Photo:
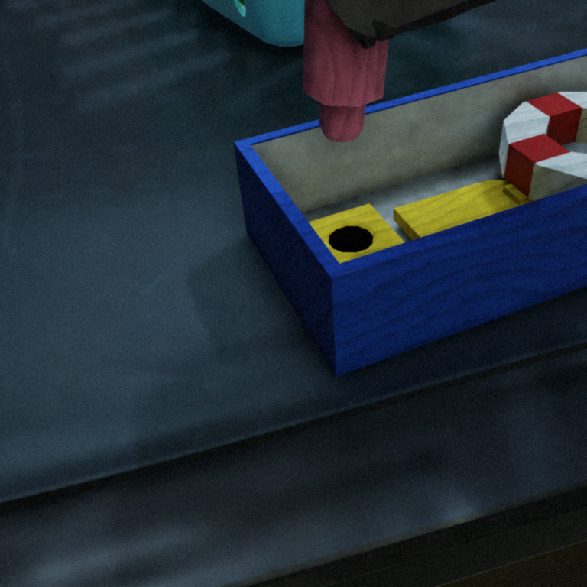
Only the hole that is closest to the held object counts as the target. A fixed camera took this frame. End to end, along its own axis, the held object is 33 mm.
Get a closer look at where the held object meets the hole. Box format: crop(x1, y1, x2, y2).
crop(150, 0, 450, 300)
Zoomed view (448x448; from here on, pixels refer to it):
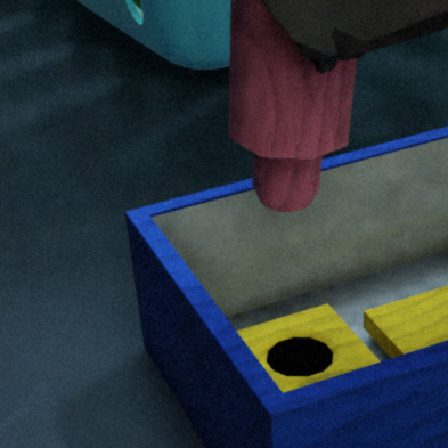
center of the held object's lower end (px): x=285, y=200
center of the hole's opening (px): x=299, y=352
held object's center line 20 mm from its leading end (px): x=293, y=71
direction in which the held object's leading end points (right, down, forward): [-0.01, 0.74, 0.67]
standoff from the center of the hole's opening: 29 mm
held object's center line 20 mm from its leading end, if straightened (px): x=281, y=71
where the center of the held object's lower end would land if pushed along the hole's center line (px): x=289, y=353
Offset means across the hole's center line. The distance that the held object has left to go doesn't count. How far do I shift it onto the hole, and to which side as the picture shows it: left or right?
2 mm to the right
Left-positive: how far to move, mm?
-2 mm
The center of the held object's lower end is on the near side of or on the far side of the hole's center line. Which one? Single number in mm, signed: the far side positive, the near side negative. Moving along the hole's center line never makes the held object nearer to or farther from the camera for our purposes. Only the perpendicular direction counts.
0
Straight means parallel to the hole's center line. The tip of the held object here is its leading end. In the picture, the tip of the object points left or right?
left
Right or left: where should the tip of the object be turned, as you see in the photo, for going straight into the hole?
right
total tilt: 5°
